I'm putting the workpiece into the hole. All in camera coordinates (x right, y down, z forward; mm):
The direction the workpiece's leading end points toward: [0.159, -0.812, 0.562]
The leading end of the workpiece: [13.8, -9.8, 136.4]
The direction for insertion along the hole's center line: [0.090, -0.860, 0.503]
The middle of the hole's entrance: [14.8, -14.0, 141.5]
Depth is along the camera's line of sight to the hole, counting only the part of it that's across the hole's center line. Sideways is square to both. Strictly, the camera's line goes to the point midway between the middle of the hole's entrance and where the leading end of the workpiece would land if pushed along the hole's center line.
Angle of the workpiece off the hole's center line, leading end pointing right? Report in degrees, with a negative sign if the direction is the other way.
4
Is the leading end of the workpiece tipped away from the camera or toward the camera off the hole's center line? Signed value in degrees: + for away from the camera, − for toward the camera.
5
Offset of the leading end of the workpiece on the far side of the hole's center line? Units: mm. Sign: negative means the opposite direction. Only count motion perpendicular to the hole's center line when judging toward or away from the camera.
-2
